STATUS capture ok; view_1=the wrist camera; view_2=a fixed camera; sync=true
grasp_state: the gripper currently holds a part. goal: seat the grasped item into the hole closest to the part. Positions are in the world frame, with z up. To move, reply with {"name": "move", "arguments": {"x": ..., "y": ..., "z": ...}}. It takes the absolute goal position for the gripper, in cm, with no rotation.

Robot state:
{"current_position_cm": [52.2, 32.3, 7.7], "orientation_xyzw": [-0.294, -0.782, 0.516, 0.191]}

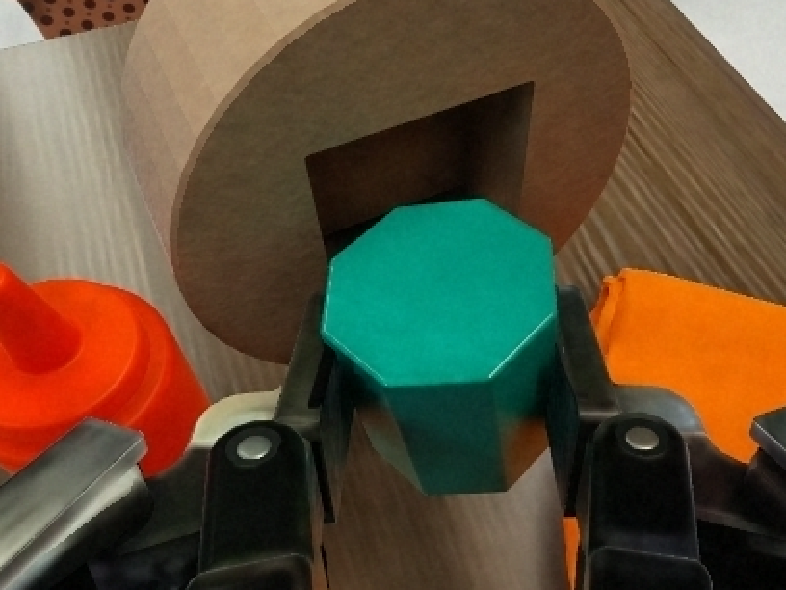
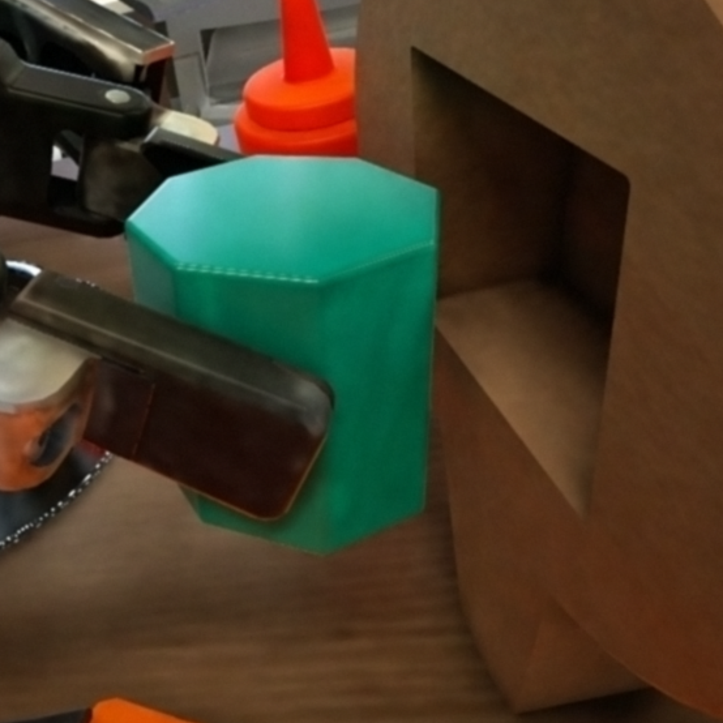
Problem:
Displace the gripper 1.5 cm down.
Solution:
{"name": "move", "arguments": {"x": 52.2, "y": 32.3, "z": 6.2}}
